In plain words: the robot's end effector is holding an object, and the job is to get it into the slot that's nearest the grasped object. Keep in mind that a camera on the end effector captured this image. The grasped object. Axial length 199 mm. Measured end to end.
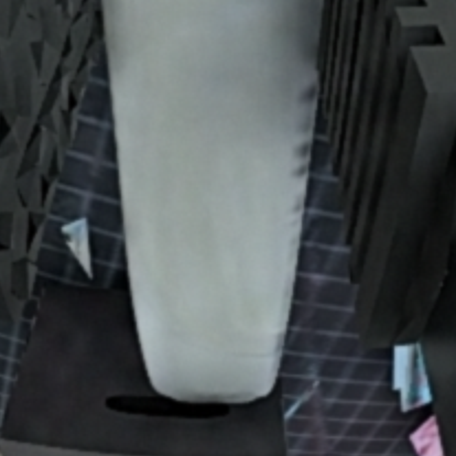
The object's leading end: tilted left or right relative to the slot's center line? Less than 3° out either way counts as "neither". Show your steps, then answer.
Leading end at (212, 399)
50 mm back along its center line: (213, 282)
If it were straight, that would be at (220, 225)
The difference has a component of 8.2 px left
At about 6.33 px/mm, that's 8.2 / 6.33 = 1.3 mm
Its back end leans asin(1.3 / 50) = 1° that way, so its leading end points right
=> neither
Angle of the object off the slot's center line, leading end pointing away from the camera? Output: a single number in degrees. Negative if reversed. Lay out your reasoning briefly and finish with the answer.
If it were straight, the object would be seen about 37° from end-on
It's seen about 22° from end-on
Its back end leans 37 - 22 = 15° closer to the camera, so its leading end points farther from the camera
=> 15
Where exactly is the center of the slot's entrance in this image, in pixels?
(166, 407)
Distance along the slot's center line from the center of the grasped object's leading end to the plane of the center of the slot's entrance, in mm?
3.5 mm
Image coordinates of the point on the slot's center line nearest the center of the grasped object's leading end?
(166, 397)
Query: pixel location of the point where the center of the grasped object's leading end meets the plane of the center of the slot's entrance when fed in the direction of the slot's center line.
(212, 408)
